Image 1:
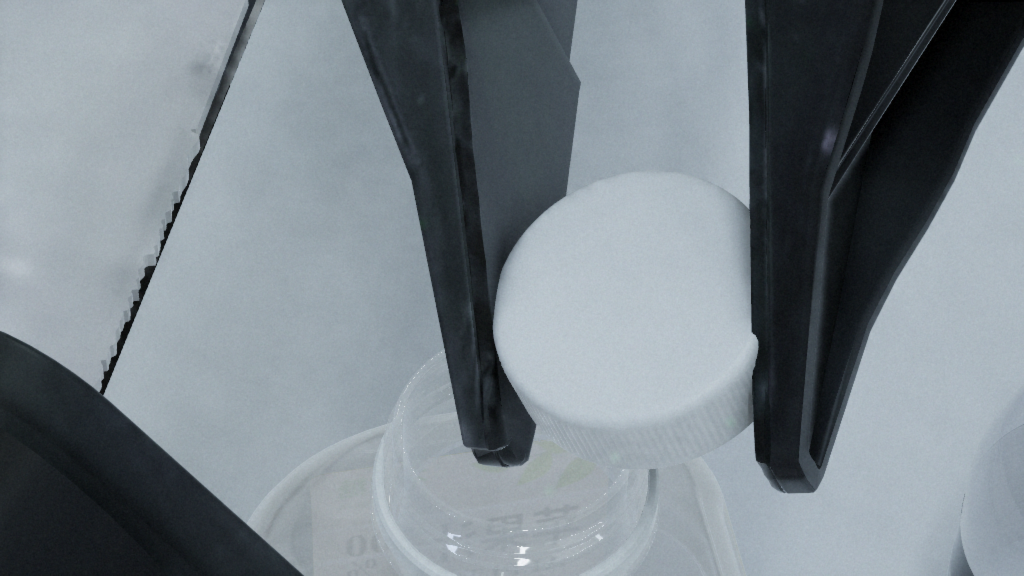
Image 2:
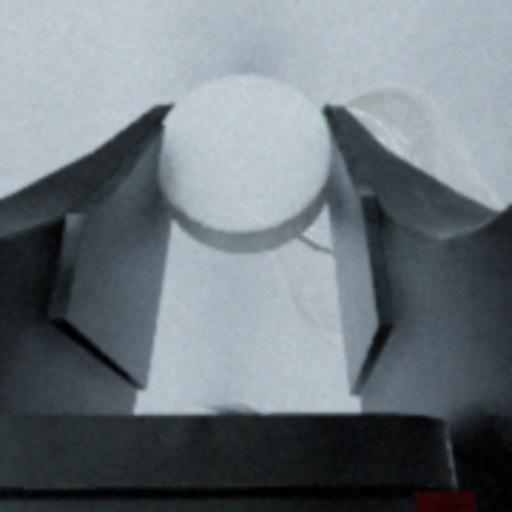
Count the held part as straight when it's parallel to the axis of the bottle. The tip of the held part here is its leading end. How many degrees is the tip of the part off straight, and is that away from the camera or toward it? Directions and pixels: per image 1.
9°, away from the camera
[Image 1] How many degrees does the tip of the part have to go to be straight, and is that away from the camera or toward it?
9°, toward the camera
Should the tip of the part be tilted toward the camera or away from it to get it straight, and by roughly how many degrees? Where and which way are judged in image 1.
Toward the camera, 9°
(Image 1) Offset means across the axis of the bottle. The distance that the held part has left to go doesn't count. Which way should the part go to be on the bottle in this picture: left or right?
left
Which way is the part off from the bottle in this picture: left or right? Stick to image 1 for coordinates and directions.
right
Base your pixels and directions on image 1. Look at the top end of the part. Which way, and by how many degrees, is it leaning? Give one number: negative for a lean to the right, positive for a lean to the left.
+17°
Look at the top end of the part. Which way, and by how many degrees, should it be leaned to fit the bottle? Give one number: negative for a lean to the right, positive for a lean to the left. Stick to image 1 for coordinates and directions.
-17°
